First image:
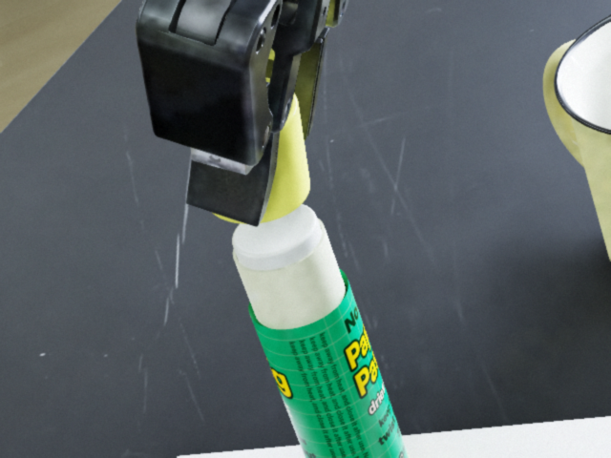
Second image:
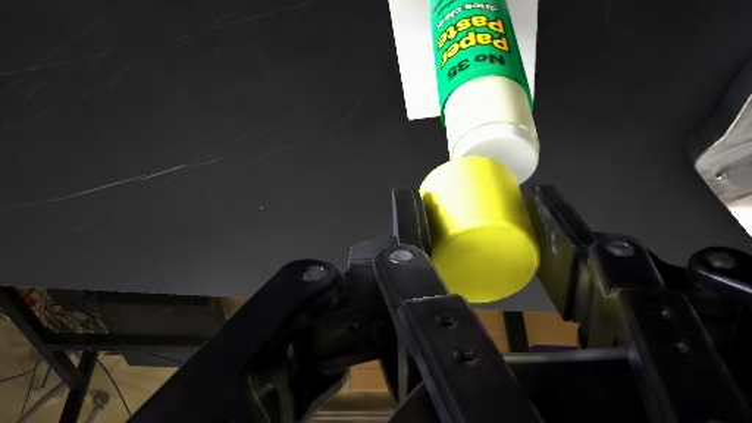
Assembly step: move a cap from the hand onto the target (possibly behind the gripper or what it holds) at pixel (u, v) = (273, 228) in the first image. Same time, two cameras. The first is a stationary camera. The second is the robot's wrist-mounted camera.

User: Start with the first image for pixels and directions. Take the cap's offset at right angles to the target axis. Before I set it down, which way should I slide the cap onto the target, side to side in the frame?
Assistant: Right
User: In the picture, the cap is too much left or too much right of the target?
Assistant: Too much left
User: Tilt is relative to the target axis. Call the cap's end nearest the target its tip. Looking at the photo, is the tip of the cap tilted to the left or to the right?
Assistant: To the left.
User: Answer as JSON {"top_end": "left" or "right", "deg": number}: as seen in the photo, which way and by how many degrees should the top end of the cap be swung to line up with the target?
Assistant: {"top_end": "left", "deg": 9}
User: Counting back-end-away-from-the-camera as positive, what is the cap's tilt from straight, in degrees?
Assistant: -7 degrees
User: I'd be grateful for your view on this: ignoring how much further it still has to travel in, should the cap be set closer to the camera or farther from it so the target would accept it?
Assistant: closer
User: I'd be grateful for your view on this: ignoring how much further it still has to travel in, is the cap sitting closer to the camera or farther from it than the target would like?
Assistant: farther
